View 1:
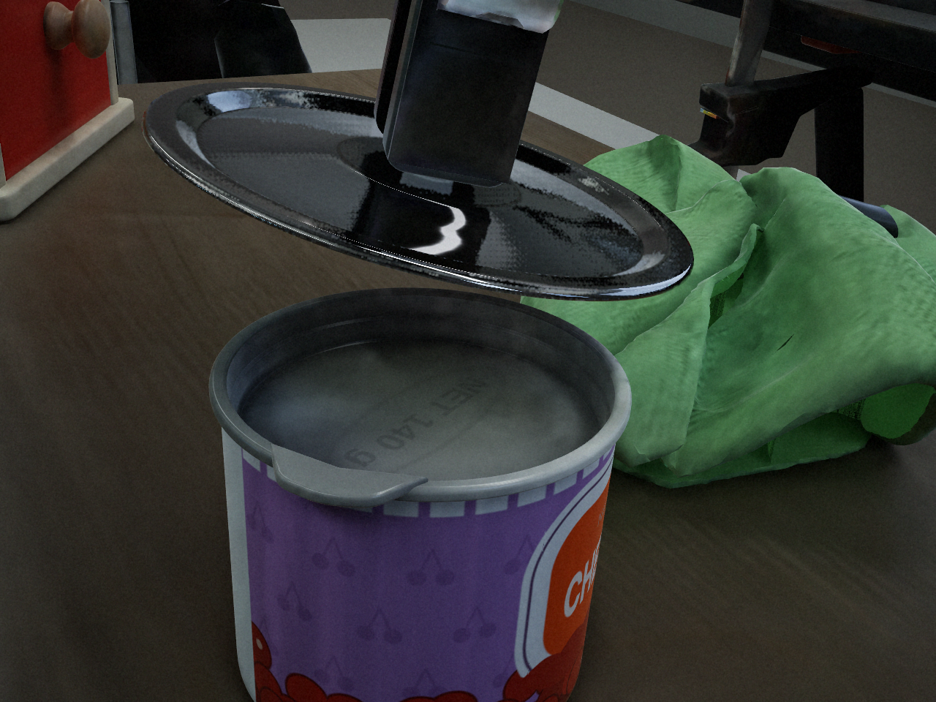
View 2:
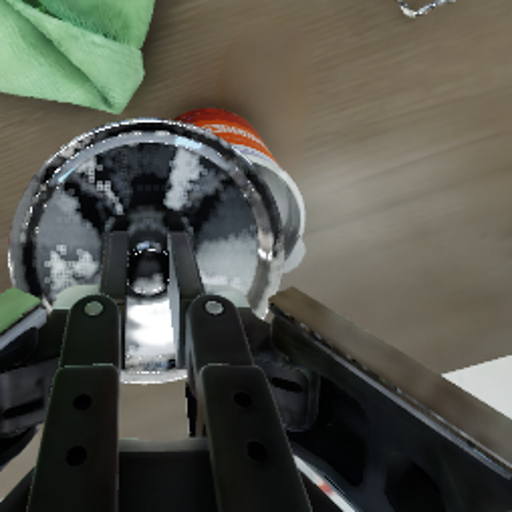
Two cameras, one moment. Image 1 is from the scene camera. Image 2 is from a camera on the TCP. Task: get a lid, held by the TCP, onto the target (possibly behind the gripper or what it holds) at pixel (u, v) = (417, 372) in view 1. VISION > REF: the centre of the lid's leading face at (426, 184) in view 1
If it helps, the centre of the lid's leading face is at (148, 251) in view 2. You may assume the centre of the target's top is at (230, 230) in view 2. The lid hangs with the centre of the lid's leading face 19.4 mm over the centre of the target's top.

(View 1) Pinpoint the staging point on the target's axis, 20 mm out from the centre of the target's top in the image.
(422, 254)
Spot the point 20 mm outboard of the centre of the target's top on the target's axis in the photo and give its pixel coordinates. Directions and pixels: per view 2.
(241, 264)
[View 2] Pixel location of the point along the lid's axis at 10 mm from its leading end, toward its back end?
(148, 266)
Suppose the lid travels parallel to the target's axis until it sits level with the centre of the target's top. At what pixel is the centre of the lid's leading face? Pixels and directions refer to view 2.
(147, 218)
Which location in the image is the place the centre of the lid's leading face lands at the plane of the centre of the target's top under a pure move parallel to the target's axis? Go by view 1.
(422, 284)
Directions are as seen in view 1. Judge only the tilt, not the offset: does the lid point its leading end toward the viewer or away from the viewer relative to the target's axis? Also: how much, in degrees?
toward, 2°
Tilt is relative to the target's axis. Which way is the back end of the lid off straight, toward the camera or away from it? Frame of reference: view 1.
Away from the camera, by 2°.
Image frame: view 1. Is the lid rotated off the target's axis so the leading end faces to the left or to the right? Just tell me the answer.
left
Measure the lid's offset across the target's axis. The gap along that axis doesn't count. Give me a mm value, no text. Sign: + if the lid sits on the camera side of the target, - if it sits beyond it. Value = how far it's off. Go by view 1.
-35
